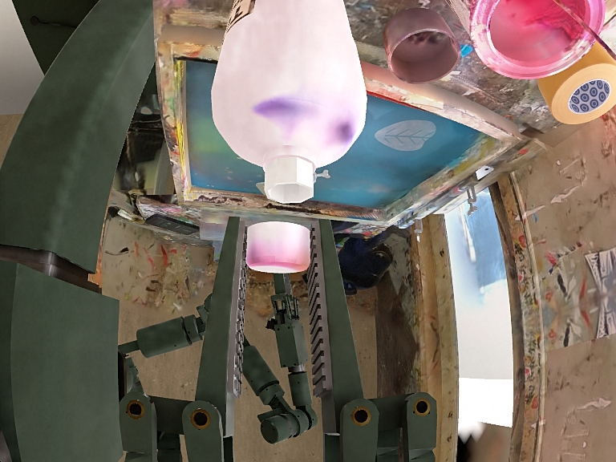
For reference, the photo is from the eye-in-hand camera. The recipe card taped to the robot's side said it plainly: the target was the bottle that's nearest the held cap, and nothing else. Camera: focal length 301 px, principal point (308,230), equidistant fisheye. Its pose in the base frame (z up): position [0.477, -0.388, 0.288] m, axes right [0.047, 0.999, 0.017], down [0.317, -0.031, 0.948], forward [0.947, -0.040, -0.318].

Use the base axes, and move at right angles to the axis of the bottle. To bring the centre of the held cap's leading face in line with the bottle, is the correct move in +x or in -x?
-x
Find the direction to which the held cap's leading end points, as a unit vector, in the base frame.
[0.00, 0.01, -1.00]
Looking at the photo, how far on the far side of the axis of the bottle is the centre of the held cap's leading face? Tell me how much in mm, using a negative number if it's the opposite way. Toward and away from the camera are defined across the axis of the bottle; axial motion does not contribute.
4.4
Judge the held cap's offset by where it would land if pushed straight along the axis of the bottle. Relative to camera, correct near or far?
Near
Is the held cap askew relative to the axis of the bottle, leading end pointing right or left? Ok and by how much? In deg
right, 1°
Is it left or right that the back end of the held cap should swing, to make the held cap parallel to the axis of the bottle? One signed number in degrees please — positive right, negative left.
1
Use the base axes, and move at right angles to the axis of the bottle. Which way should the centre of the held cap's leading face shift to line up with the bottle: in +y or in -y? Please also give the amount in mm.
+y, 5.0 mm
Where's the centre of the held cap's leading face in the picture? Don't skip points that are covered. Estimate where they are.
(278,232)
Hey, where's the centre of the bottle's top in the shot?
(289,193)
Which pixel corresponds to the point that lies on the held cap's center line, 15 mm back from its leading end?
(277,266)
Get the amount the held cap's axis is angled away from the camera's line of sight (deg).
72°
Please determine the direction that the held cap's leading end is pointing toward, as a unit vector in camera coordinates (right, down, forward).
[-0.01, -0.95, 0.32]
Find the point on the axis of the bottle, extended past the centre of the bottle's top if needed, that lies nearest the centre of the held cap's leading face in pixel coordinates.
(289,229)
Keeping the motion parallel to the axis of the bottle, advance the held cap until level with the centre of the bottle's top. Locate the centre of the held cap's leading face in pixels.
(279,197)
